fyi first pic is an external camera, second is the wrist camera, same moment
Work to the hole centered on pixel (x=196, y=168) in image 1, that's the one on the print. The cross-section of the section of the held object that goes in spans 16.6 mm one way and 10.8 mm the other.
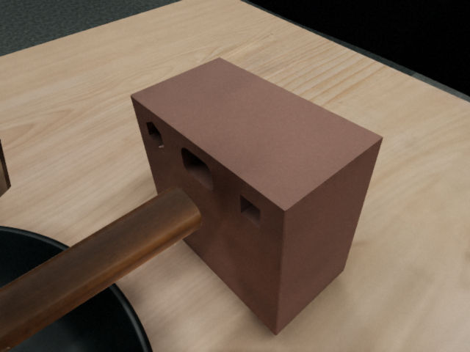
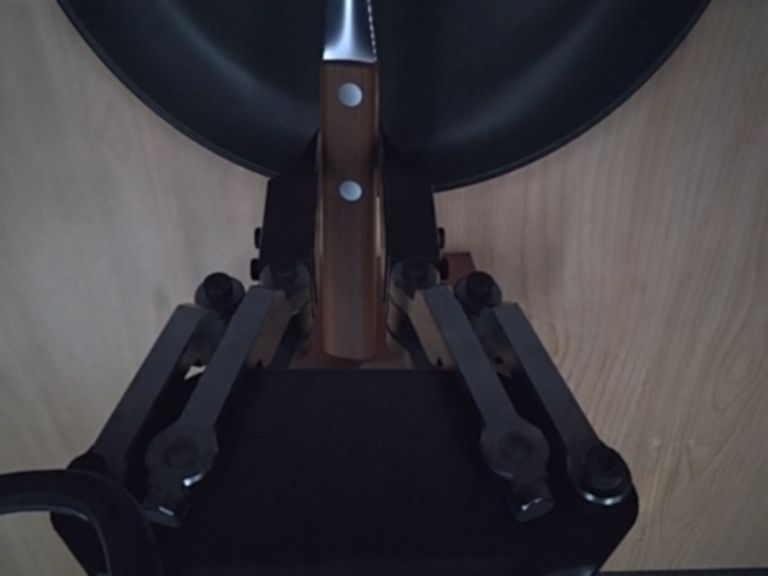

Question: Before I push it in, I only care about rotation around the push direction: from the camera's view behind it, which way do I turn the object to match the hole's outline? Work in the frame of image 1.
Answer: Counterclockwise
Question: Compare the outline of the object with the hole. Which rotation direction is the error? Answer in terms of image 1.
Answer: Clockwise
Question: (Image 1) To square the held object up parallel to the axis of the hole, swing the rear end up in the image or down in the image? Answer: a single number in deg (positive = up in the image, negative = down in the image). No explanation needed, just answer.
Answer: 0
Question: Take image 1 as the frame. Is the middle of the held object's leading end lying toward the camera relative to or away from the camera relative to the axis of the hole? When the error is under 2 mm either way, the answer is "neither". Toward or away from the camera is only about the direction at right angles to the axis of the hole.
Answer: Toward
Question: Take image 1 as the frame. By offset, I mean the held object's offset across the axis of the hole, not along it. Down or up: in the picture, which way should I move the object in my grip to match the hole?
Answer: up
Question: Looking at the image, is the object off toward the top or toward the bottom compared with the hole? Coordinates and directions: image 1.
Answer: It's off toward the bottom of the image.
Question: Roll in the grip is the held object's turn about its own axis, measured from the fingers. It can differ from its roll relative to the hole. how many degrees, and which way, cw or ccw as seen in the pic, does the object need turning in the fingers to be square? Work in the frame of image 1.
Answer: 13° ccw
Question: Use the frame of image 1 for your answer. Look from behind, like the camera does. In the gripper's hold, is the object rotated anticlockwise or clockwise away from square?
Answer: It's rotated clockwise by 13 degrees.
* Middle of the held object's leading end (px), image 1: (190, 204)
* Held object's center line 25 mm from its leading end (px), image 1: (126, 243)
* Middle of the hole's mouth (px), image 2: (385, 375)
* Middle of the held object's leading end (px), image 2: (350, 349)
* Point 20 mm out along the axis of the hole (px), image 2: (387, 331)
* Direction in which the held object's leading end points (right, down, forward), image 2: [-0.03, 0.79, 0.61]
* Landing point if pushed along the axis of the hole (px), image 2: (350, 374)
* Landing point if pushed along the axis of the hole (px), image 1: (217, 187)
